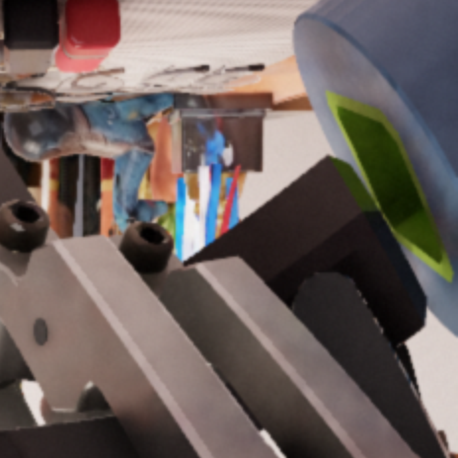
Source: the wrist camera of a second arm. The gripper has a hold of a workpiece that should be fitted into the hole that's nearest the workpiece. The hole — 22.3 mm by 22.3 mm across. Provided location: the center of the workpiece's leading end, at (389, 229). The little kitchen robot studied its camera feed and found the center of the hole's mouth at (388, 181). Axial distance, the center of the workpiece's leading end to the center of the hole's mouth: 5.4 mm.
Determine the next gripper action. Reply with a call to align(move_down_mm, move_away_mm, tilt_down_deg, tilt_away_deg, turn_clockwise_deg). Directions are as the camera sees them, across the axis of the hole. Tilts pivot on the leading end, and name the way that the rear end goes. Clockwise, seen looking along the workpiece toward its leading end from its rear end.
align(-5.4, 8.8, -1, -12, -8)

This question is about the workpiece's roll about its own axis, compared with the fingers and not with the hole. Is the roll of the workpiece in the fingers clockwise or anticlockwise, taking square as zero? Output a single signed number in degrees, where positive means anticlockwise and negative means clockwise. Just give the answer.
-8

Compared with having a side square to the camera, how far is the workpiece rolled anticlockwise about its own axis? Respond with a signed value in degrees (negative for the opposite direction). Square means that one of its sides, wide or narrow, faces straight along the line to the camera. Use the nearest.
-36

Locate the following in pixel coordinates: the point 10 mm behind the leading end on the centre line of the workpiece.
(329, 275)

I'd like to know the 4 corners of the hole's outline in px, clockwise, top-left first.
(331, 102), (388, 125), (447, 270), (387, 225)

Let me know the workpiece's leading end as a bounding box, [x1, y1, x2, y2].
[337, 143, 440, 323]

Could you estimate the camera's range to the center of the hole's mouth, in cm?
12.0 cm

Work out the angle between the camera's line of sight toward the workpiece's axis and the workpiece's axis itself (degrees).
89 degrees

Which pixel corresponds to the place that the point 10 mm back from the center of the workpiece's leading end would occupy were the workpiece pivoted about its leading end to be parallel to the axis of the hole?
(328, 273)

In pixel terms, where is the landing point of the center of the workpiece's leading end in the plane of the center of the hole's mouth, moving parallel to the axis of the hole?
(421, 205)

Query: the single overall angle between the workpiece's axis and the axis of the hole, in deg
12 degrees
